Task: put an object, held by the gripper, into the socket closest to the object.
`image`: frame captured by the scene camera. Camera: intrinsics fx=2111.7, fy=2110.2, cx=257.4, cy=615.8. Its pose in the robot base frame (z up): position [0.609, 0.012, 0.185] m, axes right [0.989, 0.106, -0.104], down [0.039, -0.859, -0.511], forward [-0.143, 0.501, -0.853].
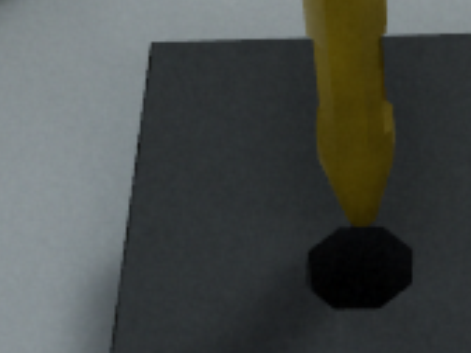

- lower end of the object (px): (362, 217)

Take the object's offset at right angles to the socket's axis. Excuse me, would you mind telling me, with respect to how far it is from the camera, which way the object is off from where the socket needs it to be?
Too far from the camera

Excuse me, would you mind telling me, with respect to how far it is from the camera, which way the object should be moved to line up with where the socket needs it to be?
Nearer the camera

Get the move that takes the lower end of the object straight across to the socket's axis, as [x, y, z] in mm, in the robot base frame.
[0.0, -4.7, 0.0]
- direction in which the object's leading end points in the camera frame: [0.10, 0.50, 0.86]
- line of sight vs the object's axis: 41°

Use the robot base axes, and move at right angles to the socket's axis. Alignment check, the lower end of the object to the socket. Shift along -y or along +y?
-y
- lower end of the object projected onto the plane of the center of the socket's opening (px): (363, 230)
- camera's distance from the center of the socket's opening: 20.9 cm

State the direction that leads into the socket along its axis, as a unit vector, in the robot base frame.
[0.00, 0.00, -1.00]
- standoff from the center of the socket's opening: 1.9 mm
